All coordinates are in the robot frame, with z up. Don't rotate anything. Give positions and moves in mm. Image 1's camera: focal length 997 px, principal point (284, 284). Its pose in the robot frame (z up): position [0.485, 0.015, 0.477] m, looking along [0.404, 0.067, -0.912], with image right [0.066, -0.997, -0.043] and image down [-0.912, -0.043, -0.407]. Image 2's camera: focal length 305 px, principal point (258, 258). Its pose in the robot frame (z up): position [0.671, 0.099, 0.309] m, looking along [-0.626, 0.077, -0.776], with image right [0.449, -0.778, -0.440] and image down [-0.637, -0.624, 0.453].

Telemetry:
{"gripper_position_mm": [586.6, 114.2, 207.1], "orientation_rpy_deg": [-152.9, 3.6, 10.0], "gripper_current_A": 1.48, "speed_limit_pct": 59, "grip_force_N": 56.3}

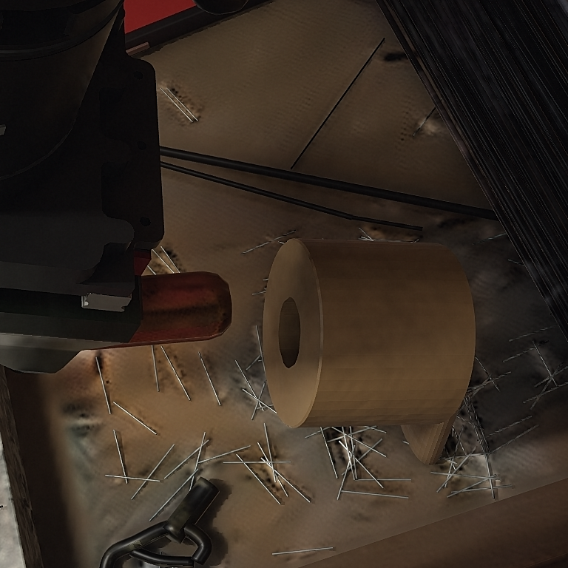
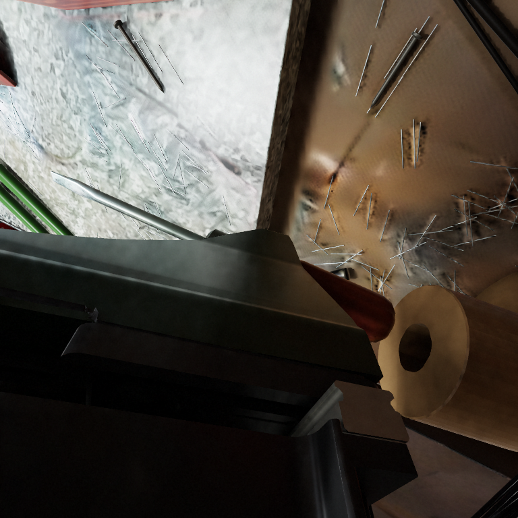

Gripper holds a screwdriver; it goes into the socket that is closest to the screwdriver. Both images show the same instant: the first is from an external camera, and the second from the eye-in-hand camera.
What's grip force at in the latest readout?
56.3 N
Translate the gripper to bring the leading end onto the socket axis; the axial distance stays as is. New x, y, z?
[578.0, 113.2, 205.3]
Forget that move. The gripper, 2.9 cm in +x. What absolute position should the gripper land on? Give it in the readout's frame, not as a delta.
[615.6, 114.2, 207.1]
